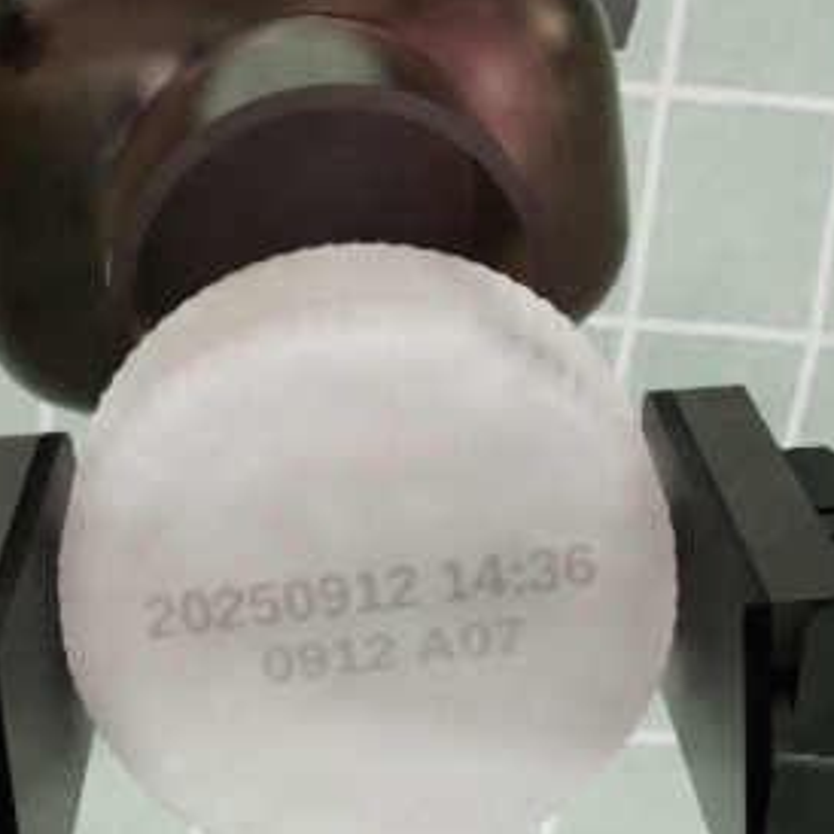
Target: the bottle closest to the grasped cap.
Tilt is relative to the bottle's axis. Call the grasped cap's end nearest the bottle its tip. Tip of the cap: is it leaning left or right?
Right.

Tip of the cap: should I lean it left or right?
Left.

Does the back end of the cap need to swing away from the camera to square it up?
Yes

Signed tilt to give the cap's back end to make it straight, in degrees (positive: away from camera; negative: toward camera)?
+2°

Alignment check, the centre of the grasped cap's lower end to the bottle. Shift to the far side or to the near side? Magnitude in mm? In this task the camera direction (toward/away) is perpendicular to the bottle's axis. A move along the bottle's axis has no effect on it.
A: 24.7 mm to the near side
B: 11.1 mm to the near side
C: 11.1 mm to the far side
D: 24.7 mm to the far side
B

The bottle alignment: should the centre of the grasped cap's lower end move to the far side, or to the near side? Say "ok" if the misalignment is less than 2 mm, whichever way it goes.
Near side

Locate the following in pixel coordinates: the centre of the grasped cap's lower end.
[364, 518]

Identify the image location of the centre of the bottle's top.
[334, 305]

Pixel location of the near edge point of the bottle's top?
[271, 91]

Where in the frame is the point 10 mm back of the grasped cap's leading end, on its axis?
[368, 578]

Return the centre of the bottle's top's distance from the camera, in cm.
16.6 cm

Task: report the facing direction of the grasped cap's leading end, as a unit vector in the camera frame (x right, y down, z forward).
[-0.03, -0.32, 0.95]

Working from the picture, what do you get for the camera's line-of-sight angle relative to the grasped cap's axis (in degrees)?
24

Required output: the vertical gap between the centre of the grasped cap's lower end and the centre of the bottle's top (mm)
14.3

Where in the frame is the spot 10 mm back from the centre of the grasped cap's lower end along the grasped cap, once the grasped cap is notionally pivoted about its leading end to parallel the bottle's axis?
[381, 579]

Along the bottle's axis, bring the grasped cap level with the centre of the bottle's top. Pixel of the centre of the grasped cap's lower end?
[343, 443]
